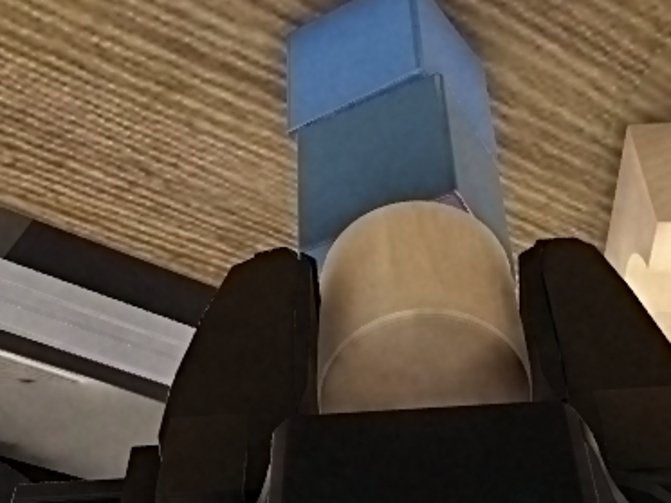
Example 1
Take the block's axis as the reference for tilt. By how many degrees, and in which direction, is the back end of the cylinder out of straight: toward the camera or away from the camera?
20°, toward the camera
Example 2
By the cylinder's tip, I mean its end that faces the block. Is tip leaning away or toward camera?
away
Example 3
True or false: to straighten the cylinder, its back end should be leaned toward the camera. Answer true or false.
false
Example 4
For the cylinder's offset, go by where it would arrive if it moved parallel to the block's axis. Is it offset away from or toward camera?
Toward
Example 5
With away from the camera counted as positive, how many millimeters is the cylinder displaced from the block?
-16 mm
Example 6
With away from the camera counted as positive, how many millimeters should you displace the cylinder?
16 mm
